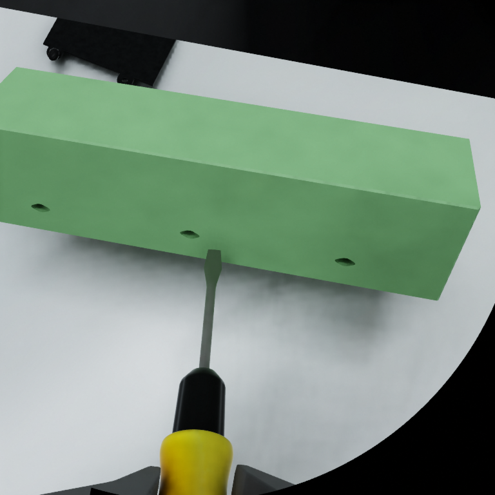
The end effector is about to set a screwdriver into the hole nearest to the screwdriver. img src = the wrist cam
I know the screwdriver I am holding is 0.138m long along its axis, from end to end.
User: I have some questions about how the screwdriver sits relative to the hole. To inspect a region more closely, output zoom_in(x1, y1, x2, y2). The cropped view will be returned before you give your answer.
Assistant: zoom_in(140, 210, 290, 360)
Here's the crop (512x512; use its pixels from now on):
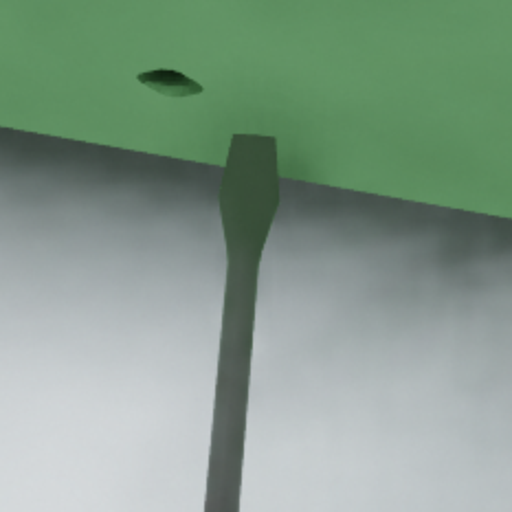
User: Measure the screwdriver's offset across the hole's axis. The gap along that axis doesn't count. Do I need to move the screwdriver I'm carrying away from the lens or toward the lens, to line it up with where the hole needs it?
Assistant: I need to move it away from the lens.
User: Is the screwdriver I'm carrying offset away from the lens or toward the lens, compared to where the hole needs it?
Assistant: It's offset toward the lens.
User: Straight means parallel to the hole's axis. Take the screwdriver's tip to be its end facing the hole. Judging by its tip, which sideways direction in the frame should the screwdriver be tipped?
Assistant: Right
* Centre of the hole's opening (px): (170, 83)
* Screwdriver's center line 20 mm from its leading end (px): (239, 301)
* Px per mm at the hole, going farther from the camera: 7.3
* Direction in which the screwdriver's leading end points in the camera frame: [0.02, -0.71, 0.71]
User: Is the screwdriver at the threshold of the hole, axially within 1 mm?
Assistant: No
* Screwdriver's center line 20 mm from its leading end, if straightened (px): (203, 294)
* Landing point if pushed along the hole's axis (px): (271, 82)
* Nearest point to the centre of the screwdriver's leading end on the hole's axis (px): (150, 136)
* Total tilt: 9 degrees
